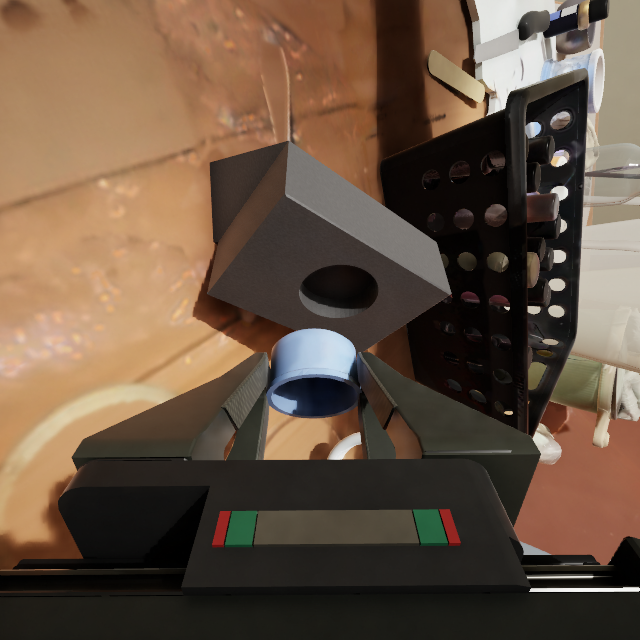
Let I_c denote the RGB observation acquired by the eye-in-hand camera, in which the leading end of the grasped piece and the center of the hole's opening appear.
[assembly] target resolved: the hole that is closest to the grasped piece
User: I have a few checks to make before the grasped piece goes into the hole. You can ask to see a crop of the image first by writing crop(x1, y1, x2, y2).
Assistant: crop(220, 190, 440, 410)
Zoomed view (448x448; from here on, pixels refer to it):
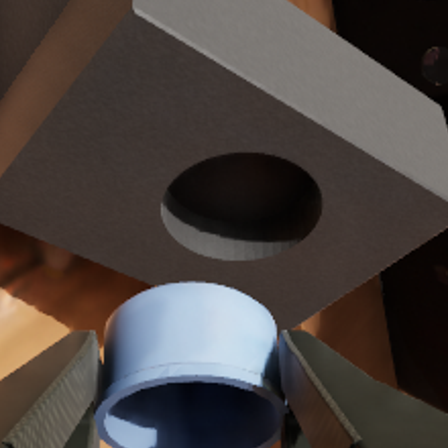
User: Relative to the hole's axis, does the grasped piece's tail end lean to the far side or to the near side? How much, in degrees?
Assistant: 0°
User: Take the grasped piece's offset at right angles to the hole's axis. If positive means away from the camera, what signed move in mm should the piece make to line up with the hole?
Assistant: +4.7 mm
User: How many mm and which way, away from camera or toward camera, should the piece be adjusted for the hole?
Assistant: 4.7 mm away from the camera.
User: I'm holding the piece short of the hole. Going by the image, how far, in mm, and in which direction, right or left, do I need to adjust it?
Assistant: 11.1 mm, right
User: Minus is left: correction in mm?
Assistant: 11.1 mm
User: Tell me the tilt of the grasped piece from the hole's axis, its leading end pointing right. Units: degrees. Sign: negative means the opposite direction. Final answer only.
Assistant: 0
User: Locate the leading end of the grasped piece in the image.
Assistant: [190, 327]
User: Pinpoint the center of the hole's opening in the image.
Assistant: [241, 210]
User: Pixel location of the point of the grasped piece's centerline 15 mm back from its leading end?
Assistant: [191, 398]
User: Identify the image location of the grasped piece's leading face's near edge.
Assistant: [186, 277]
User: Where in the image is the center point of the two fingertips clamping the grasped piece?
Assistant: [190, 361]
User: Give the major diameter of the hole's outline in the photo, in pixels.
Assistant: 162
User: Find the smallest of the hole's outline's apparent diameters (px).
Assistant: 107
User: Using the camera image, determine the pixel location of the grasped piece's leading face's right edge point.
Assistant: [274, 324]
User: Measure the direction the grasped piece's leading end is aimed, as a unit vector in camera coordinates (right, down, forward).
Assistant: [-0.02, -0.79, 0.61]
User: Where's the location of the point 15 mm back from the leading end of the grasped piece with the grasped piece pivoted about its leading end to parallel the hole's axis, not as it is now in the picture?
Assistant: [190, 398]
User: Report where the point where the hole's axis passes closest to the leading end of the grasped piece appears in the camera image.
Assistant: [248, 338]
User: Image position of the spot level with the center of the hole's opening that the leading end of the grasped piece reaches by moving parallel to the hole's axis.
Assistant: [190, 198]
